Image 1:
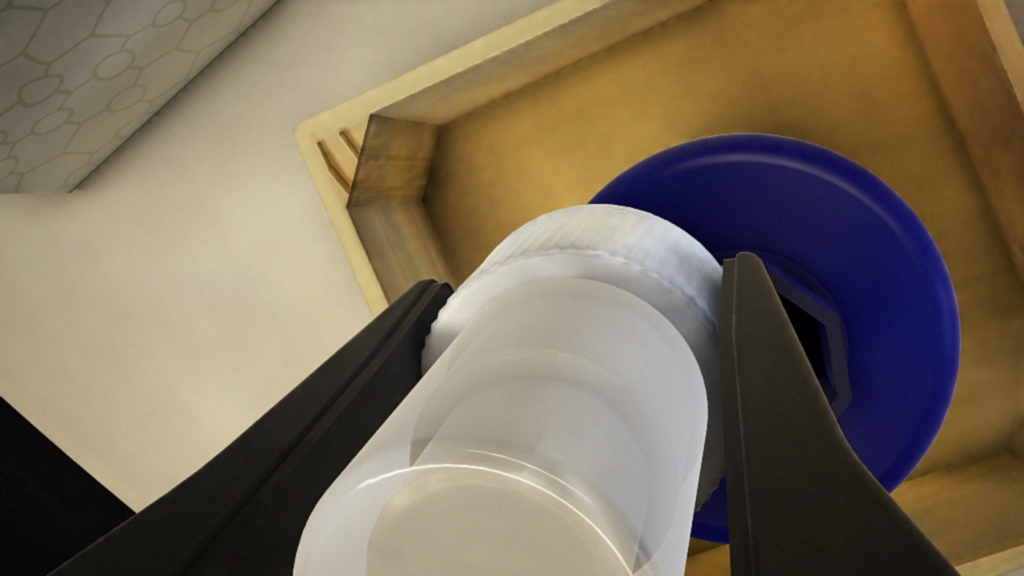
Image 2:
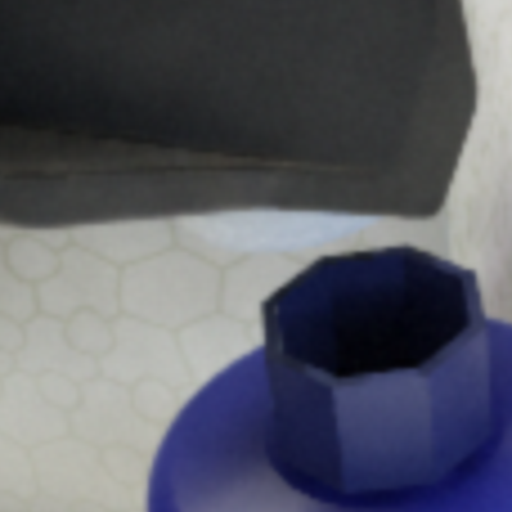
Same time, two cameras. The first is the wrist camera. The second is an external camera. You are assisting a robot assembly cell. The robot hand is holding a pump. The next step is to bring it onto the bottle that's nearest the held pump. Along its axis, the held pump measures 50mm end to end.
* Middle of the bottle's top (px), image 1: x=743, y=374
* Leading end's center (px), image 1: x=601, y=344
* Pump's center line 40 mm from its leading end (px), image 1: x=511, y=539
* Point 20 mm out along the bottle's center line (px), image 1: x=747, y=415
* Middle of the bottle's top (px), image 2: x=370, y=313
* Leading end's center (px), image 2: x=307, y=157
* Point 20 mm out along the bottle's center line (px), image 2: x=353, y=130
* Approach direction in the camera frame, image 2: [0.19, 0.69, 0.70]
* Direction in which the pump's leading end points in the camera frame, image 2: [0.34, 0.62, 0.70]
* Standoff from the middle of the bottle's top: 9.3 mm
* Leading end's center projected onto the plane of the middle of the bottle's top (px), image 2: x=317, y=237
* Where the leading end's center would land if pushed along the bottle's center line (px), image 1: x=610, y=331
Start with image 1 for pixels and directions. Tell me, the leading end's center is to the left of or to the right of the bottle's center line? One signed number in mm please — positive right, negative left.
-13.7
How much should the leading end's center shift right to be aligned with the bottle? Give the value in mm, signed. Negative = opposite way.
+13.7
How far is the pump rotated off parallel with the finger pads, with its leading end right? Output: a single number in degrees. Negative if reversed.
+1
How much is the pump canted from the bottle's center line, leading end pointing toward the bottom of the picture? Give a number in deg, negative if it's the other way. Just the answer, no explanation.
-9
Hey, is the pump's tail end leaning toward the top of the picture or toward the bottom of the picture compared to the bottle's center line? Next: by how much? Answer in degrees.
Down, 9°
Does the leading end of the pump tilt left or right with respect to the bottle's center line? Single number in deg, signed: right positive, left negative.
+2
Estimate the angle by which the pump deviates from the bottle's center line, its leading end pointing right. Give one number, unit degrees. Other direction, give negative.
+2
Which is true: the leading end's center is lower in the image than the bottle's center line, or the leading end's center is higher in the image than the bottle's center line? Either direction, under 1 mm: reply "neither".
Higher
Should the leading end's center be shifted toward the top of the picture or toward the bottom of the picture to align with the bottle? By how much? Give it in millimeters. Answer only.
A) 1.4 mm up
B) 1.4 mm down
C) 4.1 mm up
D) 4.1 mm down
D
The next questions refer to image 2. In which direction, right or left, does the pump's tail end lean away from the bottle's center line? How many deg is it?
Left, 9°
